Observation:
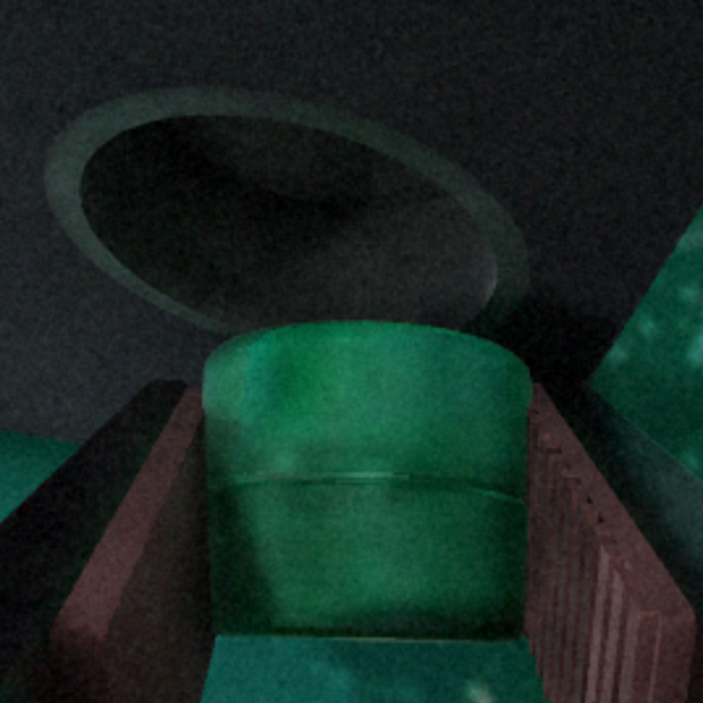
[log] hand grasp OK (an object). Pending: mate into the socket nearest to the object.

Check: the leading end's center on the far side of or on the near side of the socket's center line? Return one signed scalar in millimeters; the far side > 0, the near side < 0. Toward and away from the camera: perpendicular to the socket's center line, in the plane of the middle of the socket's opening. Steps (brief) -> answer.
Leading end at [368, 366], socket at [291, 252]
Gap along the axis ≈ 6.3 mm
Pushed straight in, it lands at [378, 305]
Its miss has a component of 33.3 px to the far side
Scale that way ≈ 5.21 px/mm
Offset = 33.3 / 5.21 = 6.4 mm
So: 6.4
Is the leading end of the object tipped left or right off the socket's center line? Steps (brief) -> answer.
Leading end at [368, 366]
20 mm back along its center line: [364, 574]
If it were straight, that would be at [337, 566]
The difference has a component of 29.4 px right
At about 10.3 px/mm, that's 29.4 / 10.3 = 2.9 mm
Its back end leans asin(2.9 / 20) = 8° that way, so its leading end points left
So: Left
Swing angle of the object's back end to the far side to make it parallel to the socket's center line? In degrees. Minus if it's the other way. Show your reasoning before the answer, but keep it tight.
If it were straight, the object would be seen about 67° from end-on
It's seen about 75° from end-on
Its back end leans 75 - 67 = 8° to the far side, so its leading end points to the near side
So: -8
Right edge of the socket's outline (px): [491, 295]
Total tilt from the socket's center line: 11°
